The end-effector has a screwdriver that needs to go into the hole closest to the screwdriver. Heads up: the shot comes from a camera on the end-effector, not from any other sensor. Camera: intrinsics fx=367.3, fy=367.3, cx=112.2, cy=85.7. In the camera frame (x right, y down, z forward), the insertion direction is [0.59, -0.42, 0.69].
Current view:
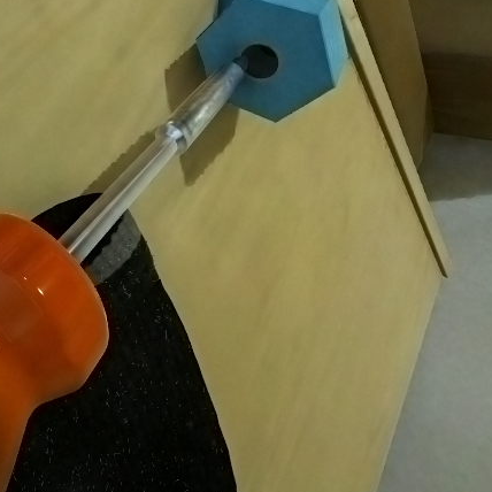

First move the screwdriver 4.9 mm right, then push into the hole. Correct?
Yes. It's already straight, so go ahead.
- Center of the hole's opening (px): (258, 61)
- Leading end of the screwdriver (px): (245, 58)
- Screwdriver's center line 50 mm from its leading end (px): (186, 122)
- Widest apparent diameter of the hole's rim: 39 px
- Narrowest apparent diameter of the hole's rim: 34 px
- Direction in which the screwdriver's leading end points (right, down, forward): [0.58, -0.42, 0.70]
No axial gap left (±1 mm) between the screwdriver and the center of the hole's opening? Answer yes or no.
Yes
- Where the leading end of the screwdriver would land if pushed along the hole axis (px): (245, 57)
